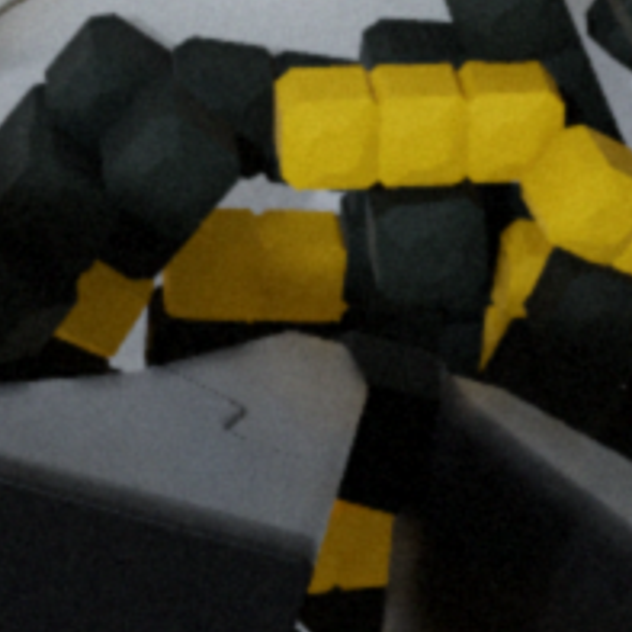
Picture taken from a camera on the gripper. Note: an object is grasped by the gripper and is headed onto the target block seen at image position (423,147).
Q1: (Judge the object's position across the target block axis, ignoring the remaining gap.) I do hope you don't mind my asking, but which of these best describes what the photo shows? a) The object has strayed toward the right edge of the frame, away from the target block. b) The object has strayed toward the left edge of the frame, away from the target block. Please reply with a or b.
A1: b

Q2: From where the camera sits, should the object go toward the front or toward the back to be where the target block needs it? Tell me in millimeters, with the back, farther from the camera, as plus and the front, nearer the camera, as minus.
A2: +2 mm

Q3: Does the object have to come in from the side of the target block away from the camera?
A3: No

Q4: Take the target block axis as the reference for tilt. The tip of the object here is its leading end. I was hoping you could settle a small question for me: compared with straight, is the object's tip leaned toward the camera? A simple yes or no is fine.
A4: No

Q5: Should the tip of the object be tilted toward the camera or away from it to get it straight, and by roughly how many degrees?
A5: Toward the camera, 7°

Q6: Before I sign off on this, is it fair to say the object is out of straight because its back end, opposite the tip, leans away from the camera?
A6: No

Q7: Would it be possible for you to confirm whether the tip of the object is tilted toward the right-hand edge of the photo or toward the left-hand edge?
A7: It is tilted toward the right-hand edge.

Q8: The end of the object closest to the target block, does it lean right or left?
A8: It leans right.

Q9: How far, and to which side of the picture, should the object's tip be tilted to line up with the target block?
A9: 6° to the left
